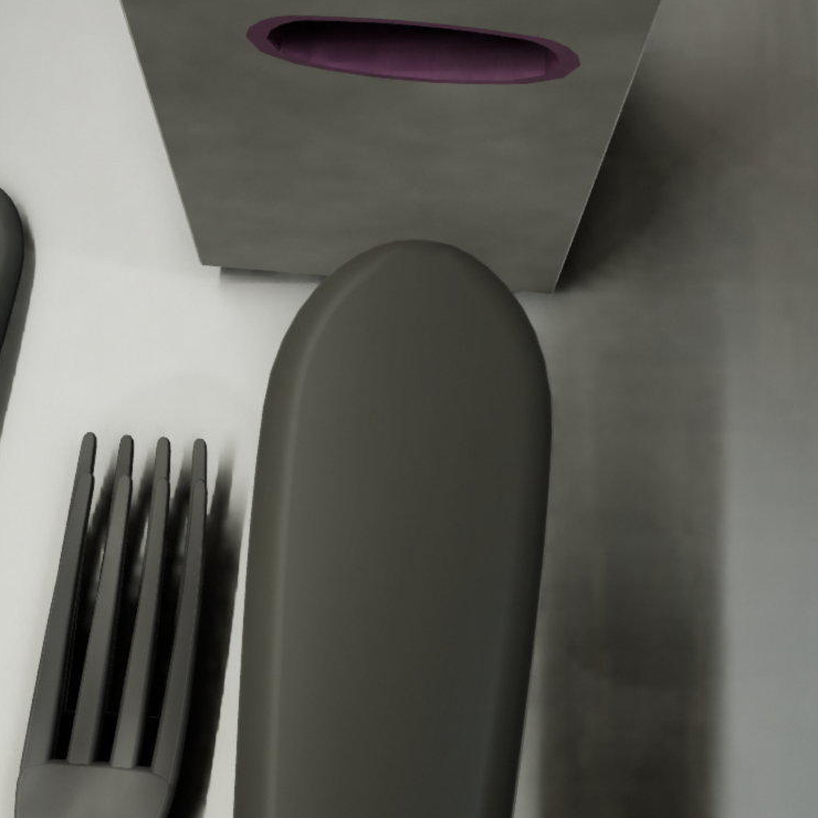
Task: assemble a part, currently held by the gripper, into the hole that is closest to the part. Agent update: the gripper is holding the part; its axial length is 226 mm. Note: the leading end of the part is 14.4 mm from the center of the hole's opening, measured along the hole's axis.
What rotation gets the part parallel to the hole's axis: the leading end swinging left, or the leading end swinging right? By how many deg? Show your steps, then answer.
Leading end at (426, 241)
30 mm back along its center line: (381, 671)
If it were straight, that would be at (393, 672)
The difference has a component of 11.4 px left
At about 15.74 px/mm, that's 11.4 / 15.74 = 0.7 mm
Its rear end leans asin(0.7 / 30) = 1° that way, so its leading end points right
Final answer: left, 1 degree
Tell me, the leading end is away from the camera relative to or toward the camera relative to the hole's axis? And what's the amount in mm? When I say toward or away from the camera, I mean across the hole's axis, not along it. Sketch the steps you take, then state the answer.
Leading end at (426, 241), hole at (413, 52)
Gap along the axis ≈ 14.4 mm
Pushed straight in, it lands at (439, 72)
Its miss has a component of 18.0 px away from the camera
Scale that way ≈ 7.01 px/mm
Offset = 18.0 / 7.01 = 2.6 mm
Final answer: away, 2.6 mm
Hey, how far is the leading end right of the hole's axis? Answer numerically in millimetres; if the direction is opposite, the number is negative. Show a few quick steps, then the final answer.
Leading end at (426, 241), hole at (413, 52)
Gap along the axis ≈ 14.4 mm
Pushed straight in, it lands at (439, 72)
Its miss has a component of 27.1 px right
Scale that way ≈ 13.07 px/mm
Offset = 27.1 / 13.07 = 2.1 mm
Final answer: 2.1
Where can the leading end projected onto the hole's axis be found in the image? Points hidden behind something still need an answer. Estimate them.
(398, 224)
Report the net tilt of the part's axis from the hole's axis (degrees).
1 degree
